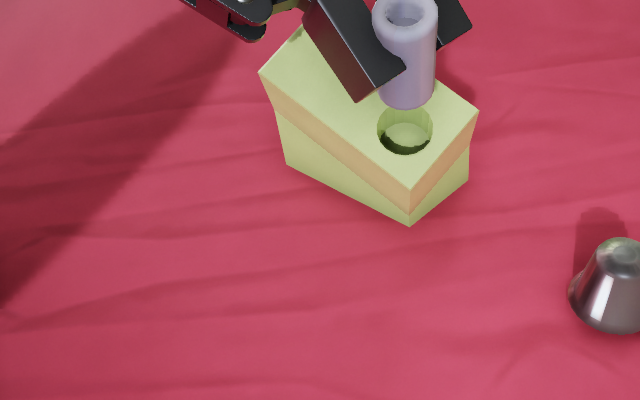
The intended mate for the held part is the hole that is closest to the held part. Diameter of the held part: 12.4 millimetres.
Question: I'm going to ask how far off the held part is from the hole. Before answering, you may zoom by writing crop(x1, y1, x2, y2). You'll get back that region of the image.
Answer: crop(280, 0, 520, 240)
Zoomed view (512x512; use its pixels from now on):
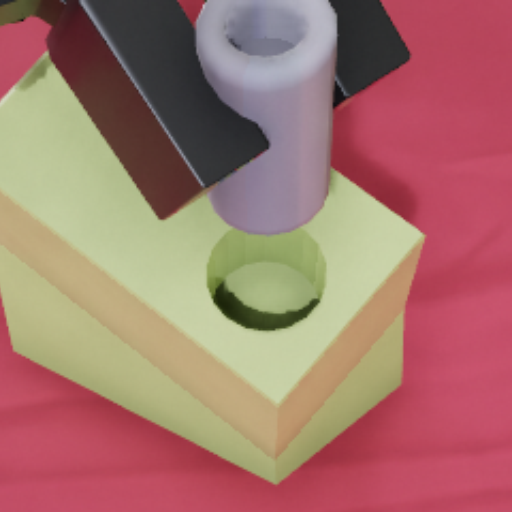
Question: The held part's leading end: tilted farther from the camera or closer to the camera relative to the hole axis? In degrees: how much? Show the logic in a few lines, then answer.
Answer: If it were straight, the held part would be seen about 24° from end-on
It's seen about 35° from end-on
Its tail end leans 35 - 24 = 11° farther from the camera, so its leading end points closer to the camera
Answer: Closer, 11 deg
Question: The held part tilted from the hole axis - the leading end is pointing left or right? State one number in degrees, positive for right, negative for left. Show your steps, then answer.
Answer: Leading end at (267, 188)
20 mm back along its center line: (266, 59)
If it were straight, that would be at (270, 95)
The difference has a component of 4.7 px left
At about 11.31 px/mm, that's 4.7 / 11.31 = 0.4 mm
Its tail end leans asin(0.4 / 20) = 1° that way, so its leading end points right
Answer: 1
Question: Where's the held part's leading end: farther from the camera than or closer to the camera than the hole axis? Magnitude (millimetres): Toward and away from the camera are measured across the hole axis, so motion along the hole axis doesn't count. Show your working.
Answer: Leading end at (267, 188), hole at (266, 274)
Gap along the axis ≈ 16.5 mm
Pushed straight in, it lands at (266, 249)
Its miss has a component of 25.1 px farther from the camera
Scale that way ≈ 8.38 px/mm
Offset = 25.1 / 8.38 = 3.0 mm
Answer: Farther, 3.0 mm
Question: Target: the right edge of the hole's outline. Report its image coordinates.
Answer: (327, 274)
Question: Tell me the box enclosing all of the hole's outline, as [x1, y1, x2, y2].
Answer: [206, 218, 327, 330]
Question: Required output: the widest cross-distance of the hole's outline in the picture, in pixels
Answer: 122 px
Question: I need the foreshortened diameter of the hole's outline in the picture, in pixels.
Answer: 112 px
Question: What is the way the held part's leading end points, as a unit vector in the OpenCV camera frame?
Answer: [0.12, 0.43, 0.89]
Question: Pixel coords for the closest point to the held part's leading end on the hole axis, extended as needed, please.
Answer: (267, 215)
